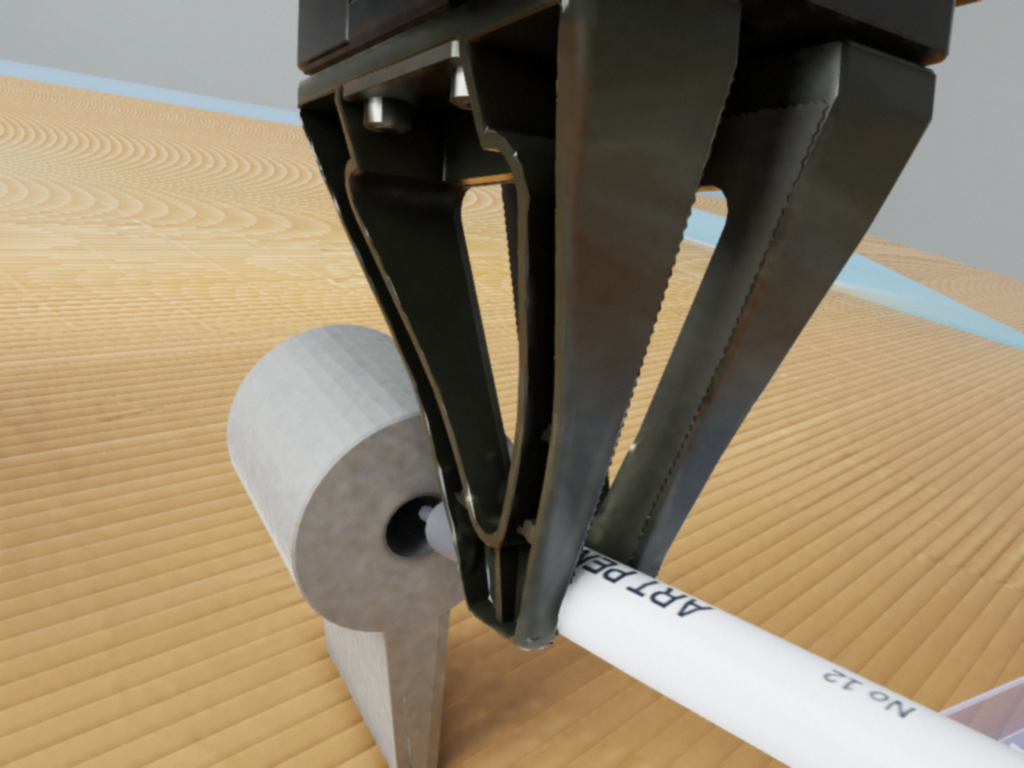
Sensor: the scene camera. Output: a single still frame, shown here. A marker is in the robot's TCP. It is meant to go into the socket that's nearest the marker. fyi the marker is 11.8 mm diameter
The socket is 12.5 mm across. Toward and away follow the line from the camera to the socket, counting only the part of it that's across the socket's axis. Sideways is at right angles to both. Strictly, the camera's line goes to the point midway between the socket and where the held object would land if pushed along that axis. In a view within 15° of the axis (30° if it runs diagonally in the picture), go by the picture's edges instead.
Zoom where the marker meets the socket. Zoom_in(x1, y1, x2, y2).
zoom_in(330, 400, 520, 590)
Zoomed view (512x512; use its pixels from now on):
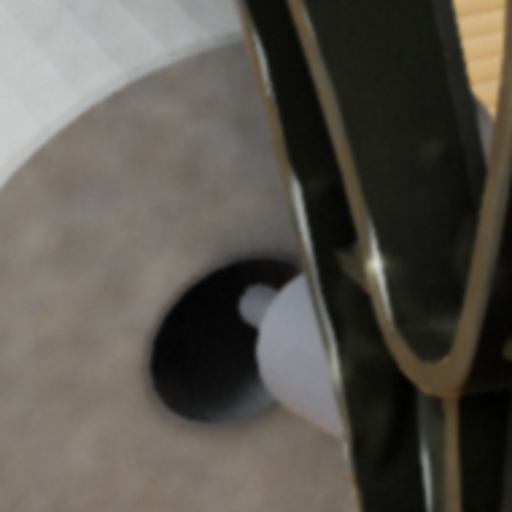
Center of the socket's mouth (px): (238, 341)
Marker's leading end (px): (250, 300)
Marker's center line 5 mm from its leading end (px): (287, 320)
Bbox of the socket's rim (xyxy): [149, 258, 323, 423]
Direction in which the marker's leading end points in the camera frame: [-0.56, -0.12, 0.82]
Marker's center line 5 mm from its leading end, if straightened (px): (284, 340)
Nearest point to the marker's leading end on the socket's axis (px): (243, 346)
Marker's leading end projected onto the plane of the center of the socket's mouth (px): (245, 295)
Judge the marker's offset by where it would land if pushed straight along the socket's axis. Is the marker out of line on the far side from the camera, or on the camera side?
On the camera side, 2.7 mm.
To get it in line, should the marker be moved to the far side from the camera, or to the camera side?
To the far side from the camera, 2.7 mm.
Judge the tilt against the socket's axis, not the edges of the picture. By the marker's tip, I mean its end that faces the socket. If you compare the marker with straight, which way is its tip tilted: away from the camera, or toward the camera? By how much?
Away from the camera, 11 degrees
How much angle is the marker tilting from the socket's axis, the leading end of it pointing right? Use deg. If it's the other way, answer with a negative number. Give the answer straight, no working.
-11
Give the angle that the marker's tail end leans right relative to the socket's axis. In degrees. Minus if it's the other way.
11
